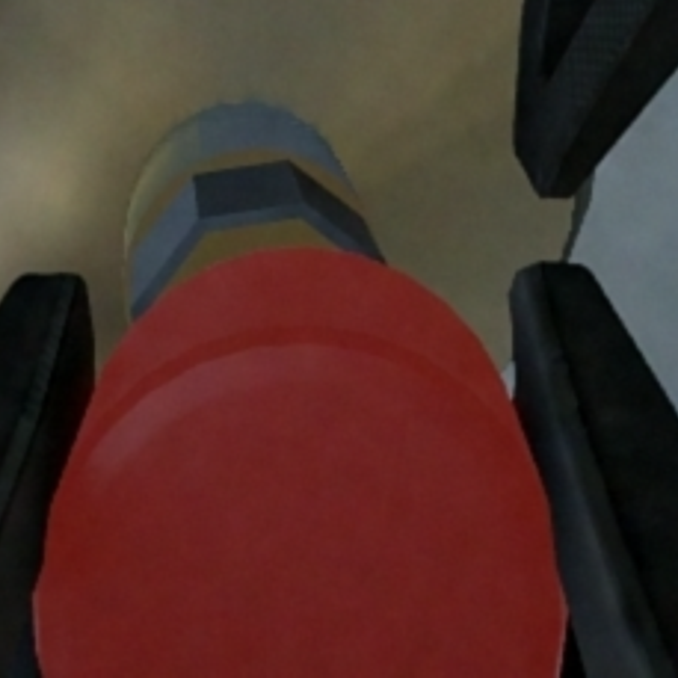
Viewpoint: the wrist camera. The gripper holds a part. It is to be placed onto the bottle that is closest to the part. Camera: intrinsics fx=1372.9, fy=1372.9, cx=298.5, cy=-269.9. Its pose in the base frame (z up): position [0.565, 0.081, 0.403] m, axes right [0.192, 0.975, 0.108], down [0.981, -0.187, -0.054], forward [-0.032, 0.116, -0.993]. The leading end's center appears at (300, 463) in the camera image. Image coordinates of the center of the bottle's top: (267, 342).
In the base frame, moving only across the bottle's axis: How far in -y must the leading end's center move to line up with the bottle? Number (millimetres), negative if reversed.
0.4
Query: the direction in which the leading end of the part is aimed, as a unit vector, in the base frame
[0.04, 0.11, -0.99]
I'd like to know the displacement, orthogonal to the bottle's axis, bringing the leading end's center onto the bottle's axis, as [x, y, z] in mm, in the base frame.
[3.0, -0.4, 0.0]
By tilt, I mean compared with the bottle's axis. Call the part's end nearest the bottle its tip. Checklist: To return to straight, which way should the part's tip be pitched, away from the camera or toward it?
The tip should be pitched 3° toward the camera.
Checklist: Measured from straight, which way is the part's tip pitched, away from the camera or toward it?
The tip is pitched 3° away from the camera.
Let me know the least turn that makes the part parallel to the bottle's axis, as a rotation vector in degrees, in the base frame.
[-6, 2, 0]
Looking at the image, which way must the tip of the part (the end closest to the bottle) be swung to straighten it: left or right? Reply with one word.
left
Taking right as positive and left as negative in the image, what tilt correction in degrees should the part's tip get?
-6°
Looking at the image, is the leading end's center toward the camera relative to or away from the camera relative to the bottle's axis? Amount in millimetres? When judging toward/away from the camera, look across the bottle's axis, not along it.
3.0 mm toward
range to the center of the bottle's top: 14.3 cm
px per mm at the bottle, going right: 10.6
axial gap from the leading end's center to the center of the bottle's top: 30.6 mm
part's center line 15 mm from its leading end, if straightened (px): (327, 578)
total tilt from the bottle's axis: 7°
